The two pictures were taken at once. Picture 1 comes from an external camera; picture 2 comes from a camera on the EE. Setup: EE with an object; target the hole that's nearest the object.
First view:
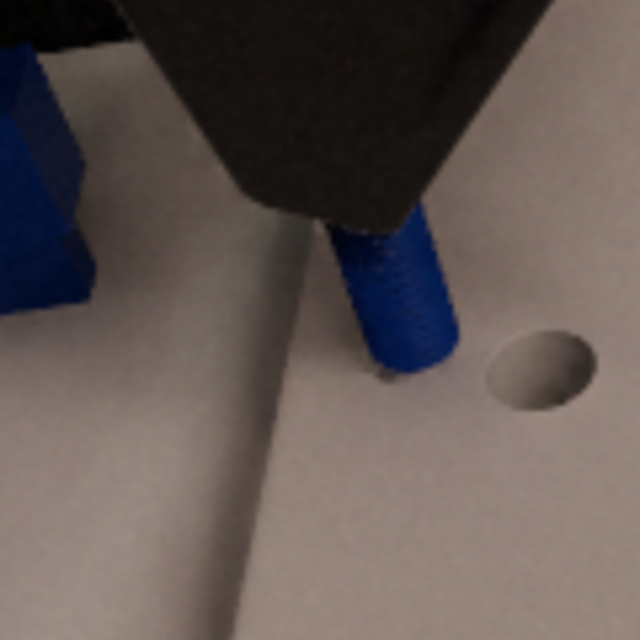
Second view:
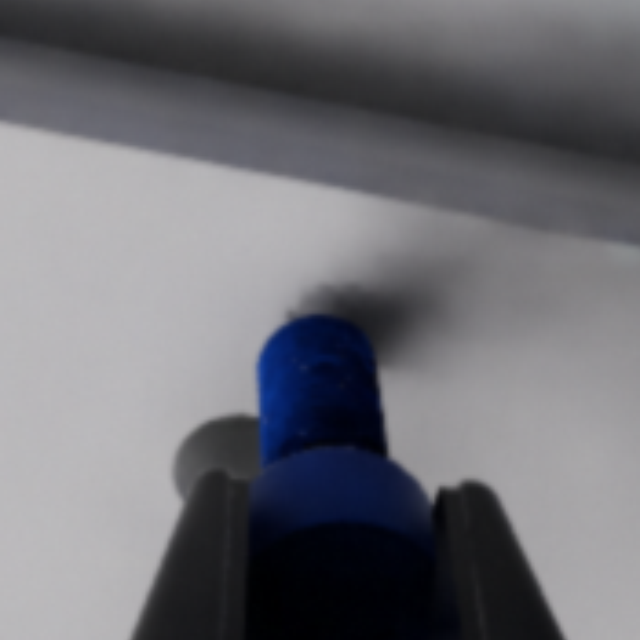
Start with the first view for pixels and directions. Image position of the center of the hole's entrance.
[539, 368]
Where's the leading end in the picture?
[414, 341]
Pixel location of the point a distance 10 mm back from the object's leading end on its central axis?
[386, 255]
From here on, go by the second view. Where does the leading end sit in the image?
[316, 362]
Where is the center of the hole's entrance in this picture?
[239, 471]
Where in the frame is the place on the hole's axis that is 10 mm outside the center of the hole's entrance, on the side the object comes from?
[242, 553]
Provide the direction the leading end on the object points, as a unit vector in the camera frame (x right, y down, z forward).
[-0.02, -0.54, 0.84]
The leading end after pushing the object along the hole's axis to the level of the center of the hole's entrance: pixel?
[314, 350]
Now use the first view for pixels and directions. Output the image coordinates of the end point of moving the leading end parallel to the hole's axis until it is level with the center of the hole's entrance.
[418, 354]
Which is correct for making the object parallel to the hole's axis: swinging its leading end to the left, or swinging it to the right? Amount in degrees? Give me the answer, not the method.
0°
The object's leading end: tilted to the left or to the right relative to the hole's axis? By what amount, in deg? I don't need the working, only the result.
0°
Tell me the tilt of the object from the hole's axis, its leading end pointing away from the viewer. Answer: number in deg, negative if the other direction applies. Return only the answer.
0
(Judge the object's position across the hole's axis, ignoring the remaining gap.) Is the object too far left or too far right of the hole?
left
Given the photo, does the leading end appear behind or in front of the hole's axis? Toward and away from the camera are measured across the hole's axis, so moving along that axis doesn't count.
behind
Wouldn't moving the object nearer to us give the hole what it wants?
Yes
